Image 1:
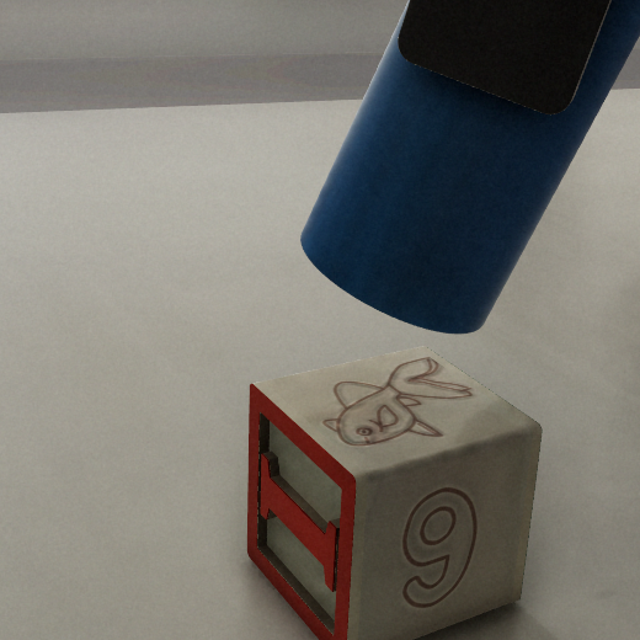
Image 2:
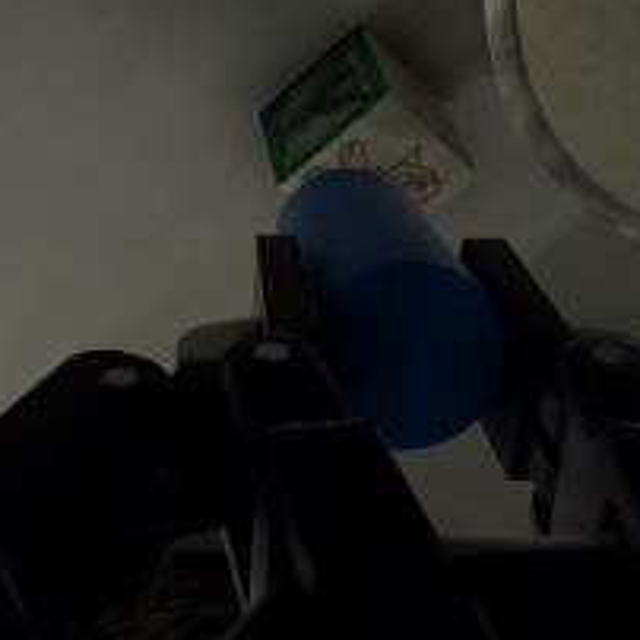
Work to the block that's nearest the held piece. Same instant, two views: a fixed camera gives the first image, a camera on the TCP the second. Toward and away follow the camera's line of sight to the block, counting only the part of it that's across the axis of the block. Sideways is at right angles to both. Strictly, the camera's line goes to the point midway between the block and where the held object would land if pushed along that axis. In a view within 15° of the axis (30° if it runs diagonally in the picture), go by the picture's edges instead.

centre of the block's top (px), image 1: (393, 402)
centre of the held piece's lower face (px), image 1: (392, 279)
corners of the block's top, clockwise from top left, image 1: (247, 380), (422, 343), (544, 425), (355, 477)
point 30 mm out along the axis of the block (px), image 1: (407, 196)
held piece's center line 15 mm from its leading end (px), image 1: (438, 188)
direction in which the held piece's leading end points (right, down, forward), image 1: [-0.43, 0.84, 0.34]
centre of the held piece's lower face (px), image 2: (347, 240)
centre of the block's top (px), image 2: (379, 182)
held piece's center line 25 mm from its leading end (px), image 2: (367, 280)
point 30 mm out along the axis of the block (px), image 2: (416, 274)
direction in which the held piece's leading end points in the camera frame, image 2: [0.02, -0.32, 0.95]
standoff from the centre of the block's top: 15 mm
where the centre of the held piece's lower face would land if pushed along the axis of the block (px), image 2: (333, 197)
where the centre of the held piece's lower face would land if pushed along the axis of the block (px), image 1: (386, 371)

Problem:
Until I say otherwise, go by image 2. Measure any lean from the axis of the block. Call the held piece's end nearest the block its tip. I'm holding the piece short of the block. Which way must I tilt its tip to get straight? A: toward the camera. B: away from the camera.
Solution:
A

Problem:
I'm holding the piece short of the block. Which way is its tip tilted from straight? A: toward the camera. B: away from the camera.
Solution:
B

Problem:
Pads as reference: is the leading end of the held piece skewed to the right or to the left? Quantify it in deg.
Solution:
1° right

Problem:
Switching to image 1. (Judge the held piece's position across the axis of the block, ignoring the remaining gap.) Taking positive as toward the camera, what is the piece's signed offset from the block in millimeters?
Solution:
-10 mm
